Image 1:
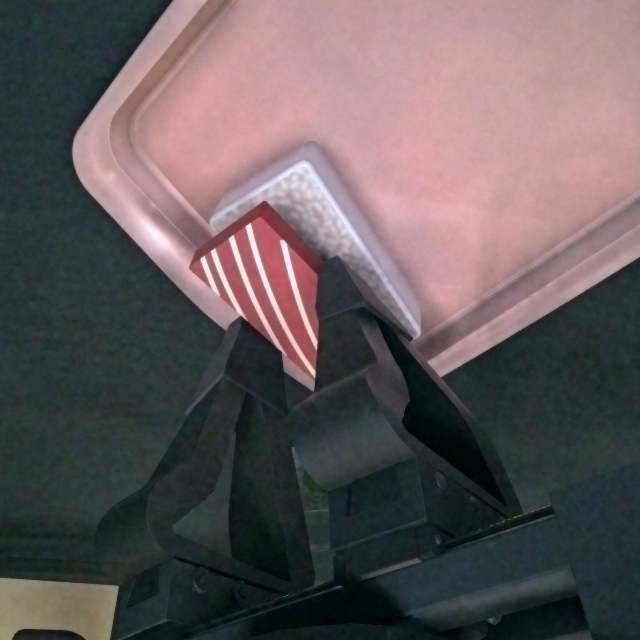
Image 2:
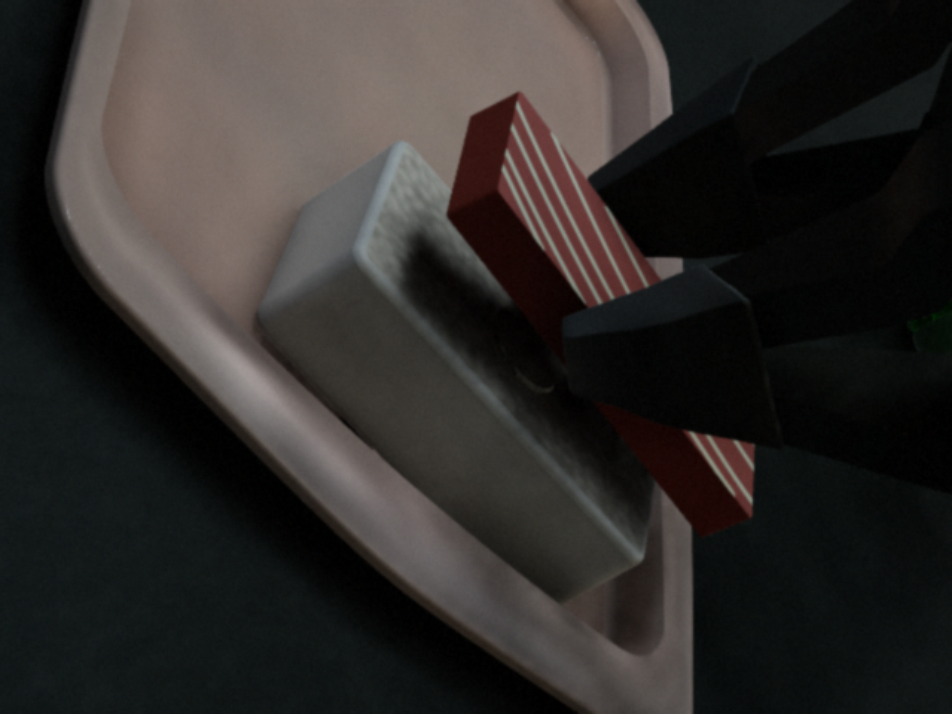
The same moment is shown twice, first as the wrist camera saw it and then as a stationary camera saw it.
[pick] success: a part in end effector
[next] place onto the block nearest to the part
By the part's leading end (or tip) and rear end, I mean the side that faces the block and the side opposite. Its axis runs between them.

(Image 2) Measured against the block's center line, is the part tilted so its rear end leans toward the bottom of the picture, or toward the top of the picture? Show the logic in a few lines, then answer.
Leading end at [586, 329]
10 mm back along its center line: [641, 305]
If it were straight, that would be at [637, 298]
The difference has a component of 7.1 px toward the bottom of the picture
At about 6.49 px/mm, that's 7.1 / 6.49 = 1.1 mm
Its rear end leans asin(1.1 / 10) = 6° that way, so its leading end points toward the top of the picture
So: Down
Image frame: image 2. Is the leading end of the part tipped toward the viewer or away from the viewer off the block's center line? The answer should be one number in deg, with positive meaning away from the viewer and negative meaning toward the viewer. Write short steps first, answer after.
Leading end at [586, 329]
10 mm back along its center line: [641, 305]
If it were straight, that would be at [637, 298]
The difference has a component of 0.4 px away from the viewer
At about 2.49 px/mm, that's 0.4 / 2.49 = 0.2 mm
Its rear end leans asin(0.2 / 10) = 1° that way, so its leading end points toward the viewer
So: -1
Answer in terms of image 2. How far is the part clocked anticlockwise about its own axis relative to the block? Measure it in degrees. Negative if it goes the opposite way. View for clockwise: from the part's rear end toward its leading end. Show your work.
Across its leading end, its midline runs from [456, 162] to [705, 481]
Matched to the block, that would run from [460, 148] to [703, 496]
So it's rolled about 6° anticlockwise
So: 6
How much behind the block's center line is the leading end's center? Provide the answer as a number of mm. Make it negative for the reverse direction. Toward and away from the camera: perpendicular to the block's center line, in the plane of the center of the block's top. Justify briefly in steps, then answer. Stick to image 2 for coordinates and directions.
Image 2: leading end at [586, 329], block at [526, 347]
Image 1: leading end at [312, 307], block at [318, 282]
Let g be the gap along the axis, d the offset away from image 2's camera, and s the offset downward in image 2
s ≈ 2.4 mm
In image 2 it looks 9.5 mm out along the axis: 0.9 g + 0.43 d = 9.5
In image 1 it looks -0.3 mm across the axis (right is positive): 0.94 d + 0.35 s = -0.3
Solving: g = 11.1 mm, d = -1.2 mm
So: -1.2
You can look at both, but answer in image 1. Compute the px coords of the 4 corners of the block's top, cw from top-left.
[206, 223], [304, 160], [423, 337], [330, 380]
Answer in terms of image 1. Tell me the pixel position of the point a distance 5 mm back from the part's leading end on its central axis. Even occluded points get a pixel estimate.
[311, 317]
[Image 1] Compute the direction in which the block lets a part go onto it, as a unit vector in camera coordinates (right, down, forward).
[0.10, -0.54, 0.84]
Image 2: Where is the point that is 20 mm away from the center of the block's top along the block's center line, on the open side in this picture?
[627, 287]
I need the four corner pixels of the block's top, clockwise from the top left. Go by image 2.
[407, 131], [667, 431], [648, 565], [364, 249]
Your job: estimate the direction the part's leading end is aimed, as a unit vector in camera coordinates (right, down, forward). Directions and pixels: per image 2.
[-0.82, 0.37, 0.43]
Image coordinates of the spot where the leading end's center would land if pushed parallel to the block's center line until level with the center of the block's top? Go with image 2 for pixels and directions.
[531, 362]
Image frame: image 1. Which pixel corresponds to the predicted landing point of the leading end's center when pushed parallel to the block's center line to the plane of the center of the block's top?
[316, 289]
